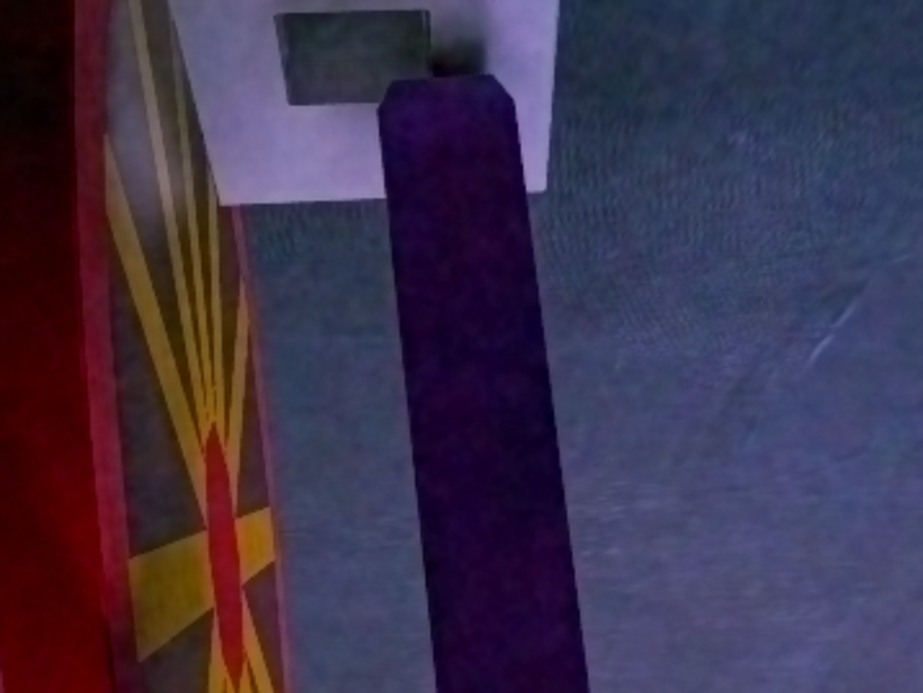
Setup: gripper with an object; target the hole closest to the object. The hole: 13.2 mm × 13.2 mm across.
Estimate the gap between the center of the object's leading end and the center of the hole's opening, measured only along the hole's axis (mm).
2.9

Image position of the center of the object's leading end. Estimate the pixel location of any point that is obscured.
[444, 106]

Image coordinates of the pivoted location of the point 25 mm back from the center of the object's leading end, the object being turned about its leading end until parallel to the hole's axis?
[466, 358]

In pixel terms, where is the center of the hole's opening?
[356, 59]

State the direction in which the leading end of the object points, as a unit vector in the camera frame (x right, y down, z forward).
[-0.13, -0.96, 0.27]

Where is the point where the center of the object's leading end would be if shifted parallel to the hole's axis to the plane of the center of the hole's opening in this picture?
[441, 78]

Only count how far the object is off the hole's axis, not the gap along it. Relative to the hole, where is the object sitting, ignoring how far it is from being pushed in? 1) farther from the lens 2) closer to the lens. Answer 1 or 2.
1

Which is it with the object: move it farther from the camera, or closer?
Move it closer to the camera, 3.3 mm.

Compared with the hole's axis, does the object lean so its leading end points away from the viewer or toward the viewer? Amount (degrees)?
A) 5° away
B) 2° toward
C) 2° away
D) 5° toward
C

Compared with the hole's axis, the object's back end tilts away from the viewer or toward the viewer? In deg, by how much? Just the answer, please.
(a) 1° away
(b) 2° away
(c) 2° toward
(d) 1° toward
c

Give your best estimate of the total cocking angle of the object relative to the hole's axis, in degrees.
2
